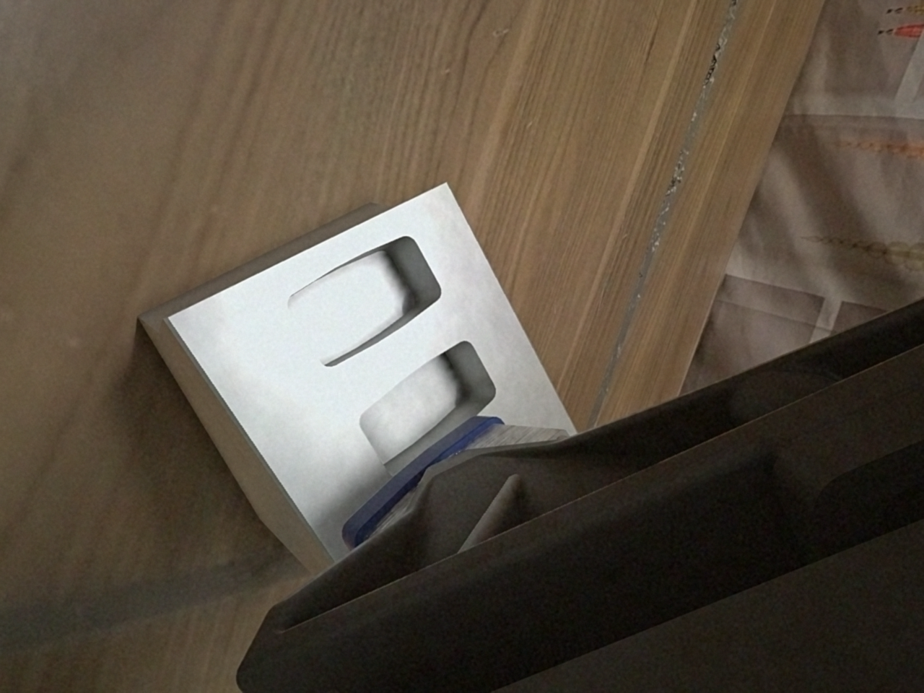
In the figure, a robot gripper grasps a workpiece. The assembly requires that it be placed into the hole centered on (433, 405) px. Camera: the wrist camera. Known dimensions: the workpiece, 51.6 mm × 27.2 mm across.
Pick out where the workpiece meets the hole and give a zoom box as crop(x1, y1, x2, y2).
crop(120, 143, 670, 693)
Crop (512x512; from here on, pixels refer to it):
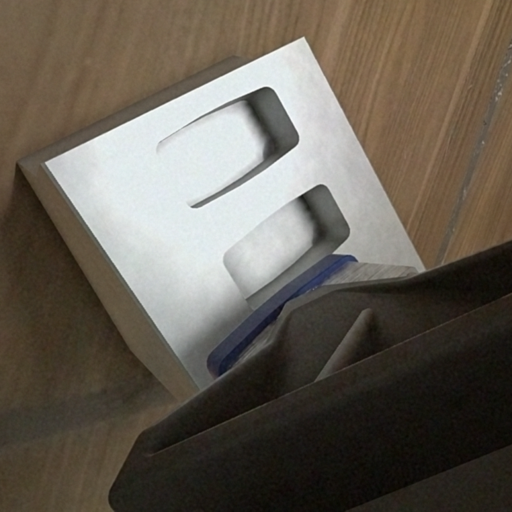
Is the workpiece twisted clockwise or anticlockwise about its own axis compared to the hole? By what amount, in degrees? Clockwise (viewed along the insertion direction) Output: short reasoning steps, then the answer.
Across its leading end, its midline runs from (222, 393) to (348, 280)
Matched to the hole, that would run from (222, 392) to (348, 280)
So it's rolled about 0°
Answer: 0°
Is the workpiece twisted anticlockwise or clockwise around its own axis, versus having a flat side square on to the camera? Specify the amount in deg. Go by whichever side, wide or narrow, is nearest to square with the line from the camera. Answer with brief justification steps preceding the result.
Across its leading end, its midline runs from (222, 393) to (348, 280)
Square to the camera, that would run from (260, 420) to (319, 252)
So it's rolled about 33° clockwise
Answer: Clockwise, 33°
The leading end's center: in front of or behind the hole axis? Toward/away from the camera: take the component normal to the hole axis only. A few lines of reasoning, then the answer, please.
Leading end at (291, 331), hole at (291, 244)
Gap along the axis ≈ 29.5 mm
Pushed straight in, it lands at (250, 318)
Its miss has a component of 28.6 px toward the viewer
Scale that way ≈ 2.44 px/mm
Offset = 28.6 / 2.44 = 11.7 mm
Answer: In front
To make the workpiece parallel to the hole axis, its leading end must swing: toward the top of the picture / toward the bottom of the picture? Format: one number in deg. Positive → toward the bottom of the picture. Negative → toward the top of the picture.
1
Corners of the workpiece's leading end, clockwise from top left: (196, 355), (329, 246), (367, 312), (247, 429)
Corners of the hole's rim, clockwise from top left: (216, 253), (322, 177), (354, 236), (257, 318)
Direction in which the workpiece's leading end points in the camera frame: [-0.52, 0.08, 0.85]
